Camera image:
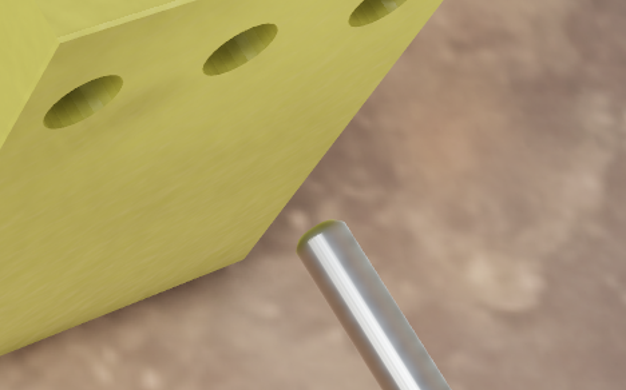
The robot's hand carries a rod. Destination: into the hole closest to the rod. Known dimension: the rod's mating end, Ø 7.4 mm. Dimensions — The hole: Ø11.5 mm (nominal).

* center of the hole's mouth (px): (240, 49)
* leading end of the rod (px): (316, 231)
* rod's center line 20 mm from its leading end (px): (398, 362)
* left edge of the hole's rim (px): (203, 73)
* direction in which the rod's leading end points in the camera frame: [-0.51, -0.81, 0.30]
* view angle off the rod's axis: 76.1 degrees
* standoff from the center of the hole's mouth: 2.7 cm
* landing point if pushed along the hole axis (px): (211, 63)
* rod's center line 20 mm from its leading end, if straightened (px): (398, 362)
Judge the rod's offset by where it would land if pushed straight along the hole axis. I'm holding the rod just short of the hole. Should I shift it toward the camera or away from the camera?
I should shift it away from the camera.
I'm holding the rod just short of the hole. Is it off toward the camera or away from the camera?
It's off toward the camera.
